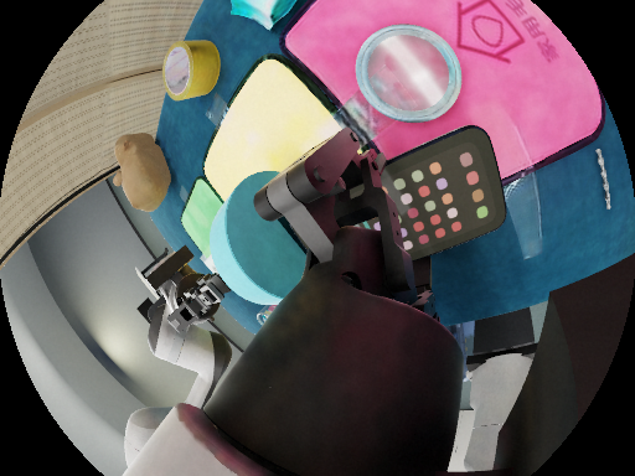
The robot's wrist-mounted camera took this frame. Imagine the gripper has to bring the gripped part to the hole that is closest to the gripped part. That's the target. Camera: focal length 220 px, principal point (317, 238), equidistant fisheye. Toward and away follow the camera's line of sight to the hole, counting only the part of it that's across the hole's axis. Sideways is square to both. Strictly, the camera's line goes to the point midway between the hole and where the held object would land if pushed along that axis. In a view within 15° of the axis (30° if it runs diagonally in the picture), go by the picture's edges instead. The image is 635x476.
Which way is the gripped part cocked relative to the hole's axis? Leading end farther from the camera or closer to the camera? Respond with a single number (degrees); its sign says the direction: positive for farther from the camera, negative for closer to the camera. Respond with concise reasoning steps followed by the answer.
If it were straight, the gripped part would be seen about 43° from end-on
It's seen about 57° from end-on
Its rear end leans 57 - 43 = 14° farther from the camera, so its leading end points closer to the camera
So: -14

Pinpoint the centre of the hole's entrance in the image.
(291, 230)

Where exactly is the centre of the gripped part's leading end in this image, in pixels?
(310, 252)

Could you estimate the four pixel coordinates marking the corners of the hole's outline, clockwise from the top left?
(259, 197), (267, 192), (321, 260), (316, 267)

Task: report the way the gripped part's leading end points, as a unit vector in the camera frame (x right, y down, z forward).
[-0.80, 0.35, 0.49]

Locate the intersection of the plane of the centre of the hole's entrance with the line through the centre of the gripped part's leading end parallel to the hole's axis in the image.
(302, 255)
